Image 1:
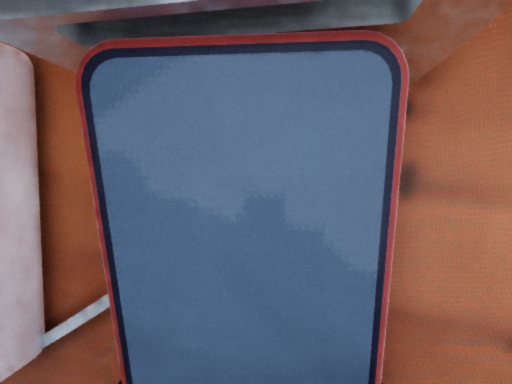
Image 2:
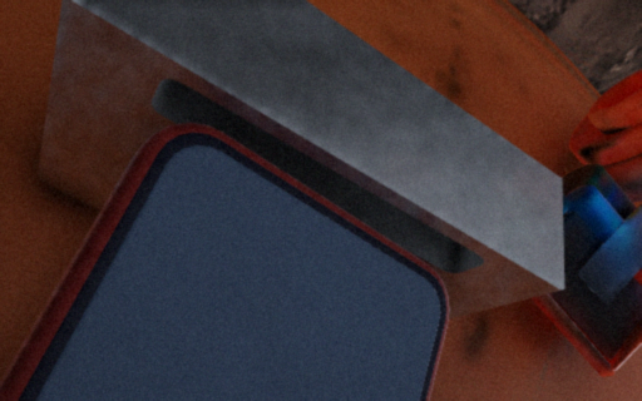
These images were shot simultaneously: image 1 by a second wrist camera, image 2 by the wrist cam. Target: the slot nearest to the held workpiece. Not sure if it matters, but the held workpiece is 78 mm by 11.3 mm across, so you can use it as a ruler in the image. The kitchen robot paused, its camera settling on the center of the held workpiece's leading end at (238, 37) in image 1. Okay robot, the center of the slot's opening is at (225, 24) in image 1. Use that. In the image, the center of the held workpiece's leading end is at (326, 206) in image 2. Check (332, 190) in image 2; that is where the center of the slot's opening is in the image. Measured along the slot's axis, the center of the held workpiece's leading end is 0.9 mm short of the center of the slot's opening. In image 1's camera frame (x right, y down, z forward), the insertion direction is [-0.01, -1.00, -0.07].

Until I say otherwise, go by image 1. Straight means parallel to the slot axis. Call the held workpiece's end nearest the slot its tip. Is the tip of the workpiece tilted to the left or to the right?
The tip is tilted to the left.

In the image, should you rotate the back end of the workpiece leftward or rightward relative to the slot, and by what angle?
Leftward, 2°

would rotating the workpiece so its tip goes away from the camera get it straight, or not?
yes

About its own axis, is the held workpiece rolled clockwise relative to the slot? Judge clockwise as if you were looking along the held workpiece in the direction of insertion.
yes

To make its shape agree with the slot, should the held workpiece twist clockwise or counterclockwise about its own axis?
counterclockwise

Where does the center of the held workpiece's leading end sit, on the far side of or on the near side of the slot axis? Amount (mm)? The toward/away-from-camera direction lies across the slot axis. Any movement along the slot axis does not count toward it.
far side, 4.5 mm

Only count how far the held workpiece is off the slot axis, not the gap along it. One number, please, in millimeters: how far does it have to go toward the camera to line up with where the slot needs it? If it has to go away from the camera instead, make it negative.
+4.5 mm
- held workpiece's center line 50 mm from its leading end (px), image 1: (245, 236)
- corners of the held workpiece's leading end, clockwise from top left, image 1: (88, 37), (390, 26), (374, 37), (110, 46)
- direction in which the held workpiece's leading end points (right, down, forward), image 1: [-0.02, -0.97, -0.24]
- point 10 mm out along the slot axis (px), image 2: (320, 230)
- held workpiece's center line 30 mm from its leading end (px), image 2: (275, 340)
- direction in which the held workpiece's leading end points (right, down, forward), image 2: [0.33, -0.85, 0.40]
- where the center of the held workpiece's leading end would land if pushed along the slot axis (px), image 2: (327, 203)
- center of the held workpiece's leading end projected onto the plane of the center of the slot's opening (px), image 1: (238, 33)

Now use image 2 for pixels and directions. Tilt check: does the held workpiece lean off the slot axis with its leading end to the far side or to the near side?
near side

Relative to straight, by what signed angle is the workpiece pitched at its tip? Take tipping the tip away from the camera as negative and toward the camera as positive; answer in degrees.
+9°
